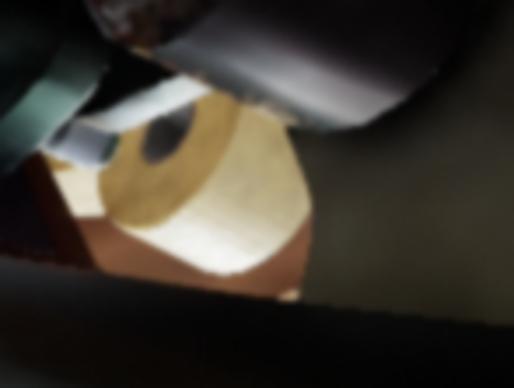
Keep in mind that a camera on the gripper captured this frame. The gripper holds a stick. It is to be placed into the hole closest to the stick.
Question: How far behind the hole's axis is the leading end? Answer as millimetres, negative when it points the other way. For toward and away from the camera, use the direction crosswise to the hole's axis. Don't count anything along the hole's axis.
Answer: -5

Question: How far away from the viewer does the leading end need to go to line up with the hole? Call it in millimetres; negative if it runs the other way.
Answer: +5

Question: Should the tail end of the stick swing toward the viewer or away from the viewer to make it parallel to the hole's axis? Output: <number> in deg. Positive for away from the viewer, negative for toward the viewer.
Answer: +1

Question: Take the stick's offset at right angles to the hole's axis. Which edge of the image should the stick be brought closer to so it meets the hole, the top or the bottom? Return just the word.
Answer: top

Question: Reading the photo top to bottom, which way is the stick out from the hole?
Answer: Toward the bottom

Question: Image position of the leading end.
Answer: (106, 147)

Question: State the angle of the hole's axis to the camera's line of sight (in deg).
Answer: 57°

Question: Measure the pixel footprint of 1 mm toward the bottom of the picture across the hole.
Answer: 6.6

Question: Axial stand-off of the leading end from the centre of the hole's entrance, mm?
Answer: 10 mm

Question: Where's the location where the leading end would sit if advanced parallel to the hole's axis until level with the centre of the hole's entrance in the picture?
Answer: (158, 176)
